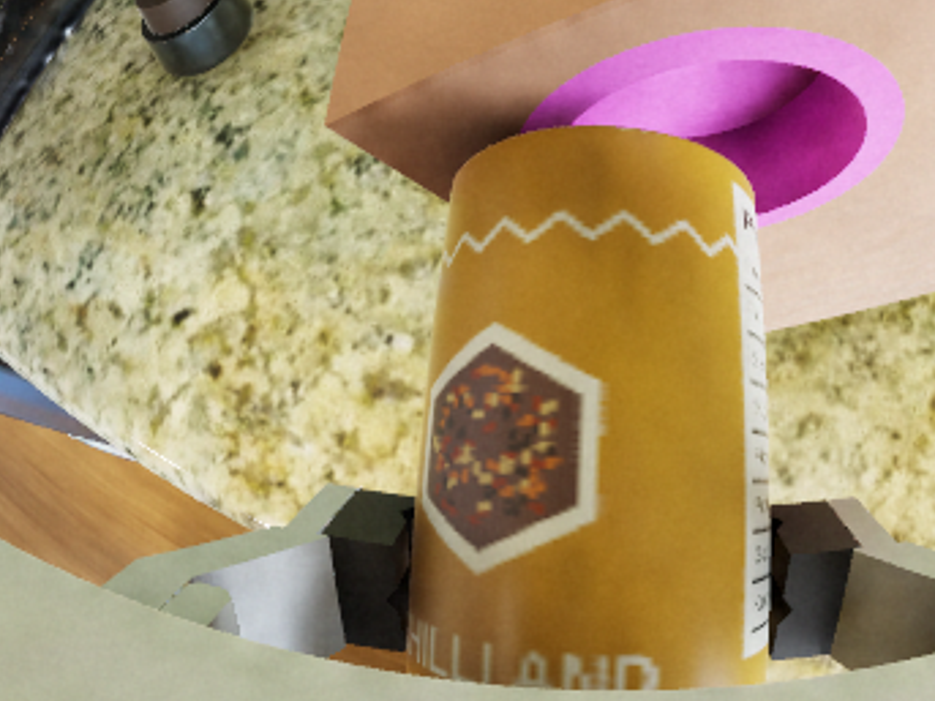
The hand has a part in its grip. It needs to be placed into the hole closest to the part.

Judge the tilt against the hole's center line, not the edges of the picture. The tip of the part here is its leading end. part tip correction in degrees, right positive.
-5

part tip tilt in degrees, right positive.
5

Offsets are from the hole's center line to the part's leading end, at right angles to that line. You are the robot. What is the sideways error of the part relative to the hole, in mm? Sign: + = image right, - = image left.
-18.7 mm

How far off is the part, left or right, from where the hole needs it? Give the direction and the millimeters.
18.7 mm left

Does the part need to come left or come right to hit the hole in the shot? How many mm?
Right, 18.7 mm
